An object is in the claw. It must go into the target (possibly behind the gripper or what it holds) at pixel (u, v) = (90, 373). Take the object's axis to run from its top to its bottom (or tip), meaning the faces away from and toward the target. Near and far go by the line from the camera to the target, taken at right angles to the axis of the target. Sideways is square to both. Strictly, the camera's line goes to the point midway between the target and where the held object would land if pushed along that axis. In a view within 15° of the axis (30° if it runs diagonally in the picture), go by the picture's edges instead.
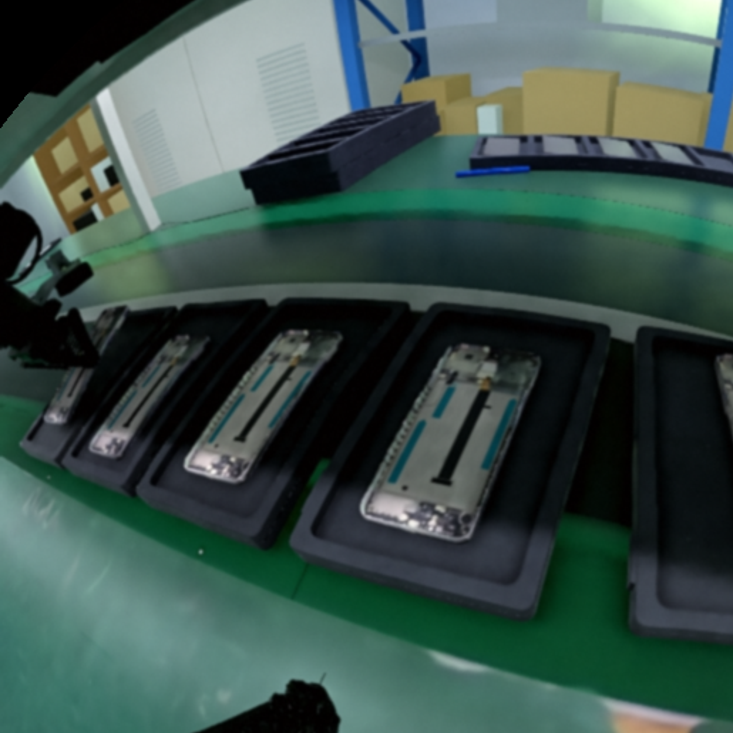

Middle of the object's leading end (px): (86, 364)
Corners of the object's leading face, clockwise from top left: (107, 312), (132, 307), (66, 427), (46, 423)
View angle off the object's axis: 68 deg
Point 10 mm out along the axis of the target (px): (86, 368)
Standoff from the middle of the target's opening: 21.9 mm
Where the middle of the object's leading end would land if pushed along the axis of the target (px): (95, 376)
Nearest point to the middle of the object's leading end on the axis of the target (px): (82, 362)
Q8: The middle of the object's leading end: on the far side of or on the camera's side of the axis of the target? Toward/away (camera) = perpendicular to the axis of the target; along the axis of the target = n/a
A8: Camera's side
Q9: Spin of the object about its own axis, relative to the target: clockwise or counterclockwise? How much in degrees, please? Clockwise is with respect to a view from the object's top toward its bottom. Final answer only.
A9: Counterclockwise, 1 deg
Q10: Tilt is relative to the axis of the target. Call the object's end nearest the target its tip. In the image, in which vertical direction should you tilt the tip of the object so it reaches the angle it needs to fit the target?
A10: Down
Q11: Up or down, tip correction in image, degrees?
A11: Down 11°
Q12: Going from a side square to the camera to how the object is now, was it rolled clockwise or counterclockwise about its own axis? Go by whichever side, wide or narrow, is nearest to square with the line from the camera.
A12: Counterclockwise
